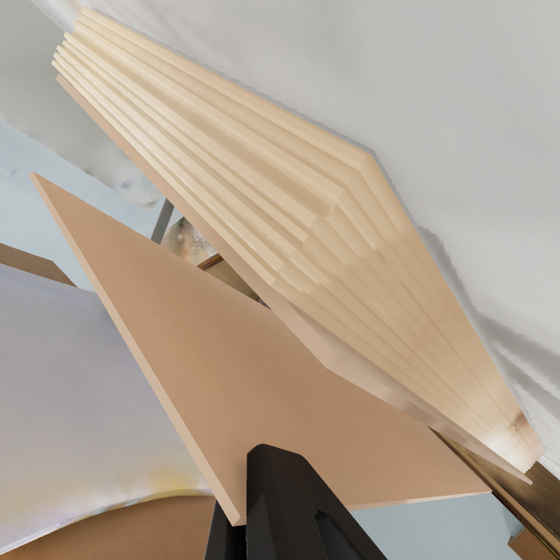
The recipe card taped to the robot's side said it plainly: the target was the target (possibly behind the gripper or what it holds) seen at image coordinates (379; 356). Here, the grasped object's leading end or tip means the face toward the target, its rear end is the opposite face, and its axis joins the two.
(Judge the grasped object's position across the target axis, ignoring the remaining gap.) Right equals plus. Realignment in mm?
2.3 mm

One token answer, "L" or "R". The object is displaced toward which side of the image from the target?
L
